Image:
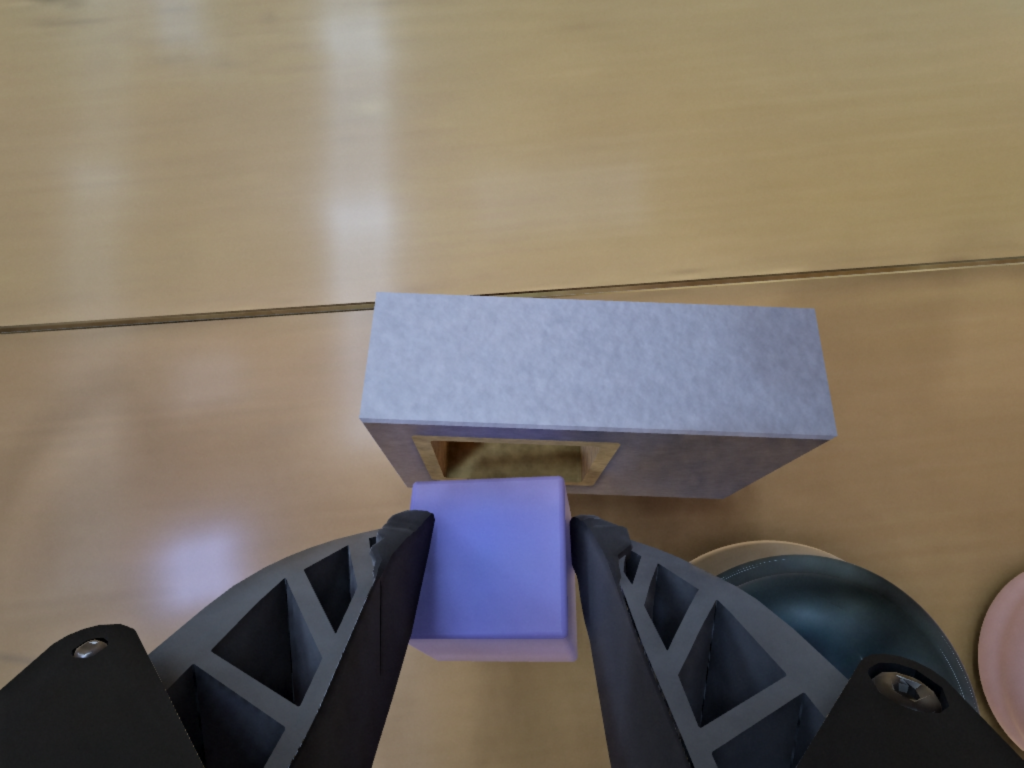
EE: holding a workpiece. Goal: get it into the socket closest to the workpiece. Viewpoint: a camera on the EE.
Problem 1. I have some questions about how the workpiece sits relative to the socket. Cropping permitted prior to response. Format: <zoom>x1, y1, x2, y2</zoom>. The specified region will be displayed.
<zoom>360, 400, 680, 720</zoom>
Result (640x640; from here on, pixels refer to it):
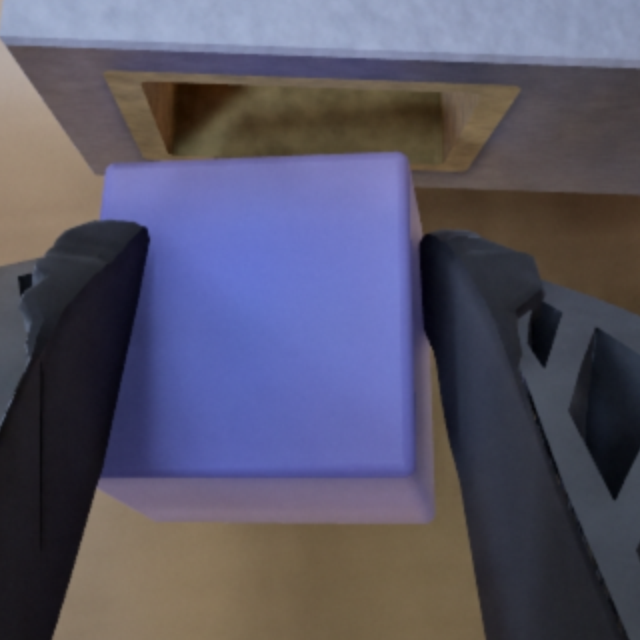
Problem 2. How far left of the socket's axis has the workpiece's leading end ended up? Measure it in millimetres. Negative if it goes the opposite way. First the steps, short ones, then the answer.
Leading end at (277, 207), socket at (308, 128)
Gap along the axis ≈ 7.3 mm
Pushed straight in, it lands at (280, 139)
Its miss has a component of 27.1 px left
Scale that way ≈ 9.44 px/mm
Offset = 27.1 / 9.44 = 2.9 mm
Final answer: 2.9
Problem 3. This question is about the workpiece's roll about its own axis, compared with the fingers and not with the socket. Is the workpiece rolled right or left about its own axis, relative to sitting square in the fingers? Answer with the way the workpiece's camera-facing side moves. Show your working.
Across its leading end, its midline runs from (141, 212) to (418, 202)
Square in the fingers, that would run from (137, 203) to (417, 211)
So it's rolled about 10° left
Final answer: left
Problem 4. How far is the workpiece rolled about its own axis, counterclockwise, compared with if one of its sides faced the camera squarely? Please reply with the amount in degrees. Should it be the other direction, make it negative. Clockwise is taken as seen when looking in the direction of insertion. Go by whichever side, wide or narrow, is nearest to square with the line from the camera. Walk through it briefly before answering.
Across its leading end, its midline runs from (141, 212) to (418, 202)
Square to the camera, that would run from (137, 202) to (417, 212)
So it's rolled about 11° counterclockwise
Final answer: 11
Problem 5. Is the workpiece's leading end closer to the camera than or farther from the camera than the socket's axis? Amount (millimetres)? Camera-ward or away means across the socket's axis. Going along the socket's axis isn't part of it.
5.5 mm farther
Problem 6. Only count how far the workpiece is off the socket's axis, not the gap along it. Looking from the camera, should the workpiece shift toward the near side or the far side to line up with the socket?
Near side
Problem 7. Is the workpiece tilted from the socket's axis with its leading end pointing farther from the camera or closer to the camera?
farther
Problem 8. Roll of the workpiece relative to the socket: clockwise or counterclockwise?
counterclockwise
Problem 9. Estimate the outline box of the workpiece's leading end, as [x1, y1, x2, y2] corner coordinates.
[103, 147, 427, 255]
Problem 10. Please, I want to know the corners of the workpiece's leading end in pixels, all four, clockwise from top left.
(103, 159), (407, 147), (427, 248), (173, 255)
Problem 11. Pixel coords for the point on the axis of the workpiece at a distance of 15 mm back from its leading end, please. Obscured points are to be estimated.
(272, 351)
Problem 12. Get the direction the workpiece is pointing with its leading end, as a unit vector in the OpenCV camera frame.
[0.02, -0.84, 0.54]
